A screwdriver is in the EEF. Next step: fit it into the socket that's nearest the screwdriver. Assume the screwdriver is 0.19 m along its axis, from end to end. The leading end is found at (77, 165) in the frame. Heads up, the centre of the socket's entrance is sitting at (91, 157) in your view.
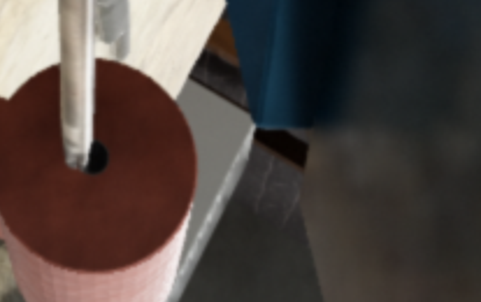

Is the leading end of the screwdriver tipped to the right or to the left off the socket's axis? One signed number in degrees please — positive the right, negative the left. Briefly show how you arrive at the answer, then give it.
Leading end at (77, 165)
50 mm back along its center line: (78, 27)
If it were straight, that would be at (71, 45)
The difference has a component of 7.4 px to the right
At about 7.01 px/mm, that's 7.4 / 7.01 = 1.1 mm
Its back end leans asin(1.1 / 50) = 1° that way, so its leading end points to the left
Answer: -1

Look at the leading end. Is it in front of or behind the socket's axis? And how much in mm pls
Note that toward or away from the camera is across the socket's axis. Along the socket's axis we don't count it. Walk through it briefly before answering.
Leading end at (77, 165), socket at (91, 157)
Gap along the axis ≈ 10.1 mm
Pushed straight in, it lands at (78, 183)
Its miss has a component of 26.5 px toward the viewer
Scale that way ≈ 5.44 px/mm
Offset = 26.5 / 5.44 = 4.9 mm
Answer: 4.9 mm in front

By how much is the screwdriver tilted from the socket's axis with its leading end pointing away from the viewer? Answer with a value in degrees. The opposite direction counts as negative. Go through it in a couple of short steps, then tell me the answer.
If it were straight, the screwdriver would be seen about 18° from end-on
It's seen about 21° from end-on
Its back end leans 21 - 18 = 3° away from the viewer, so its leading end points toward the viewer
Answer: -3
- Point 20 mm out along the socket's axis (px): (91, 117)
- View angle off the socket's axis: 19°
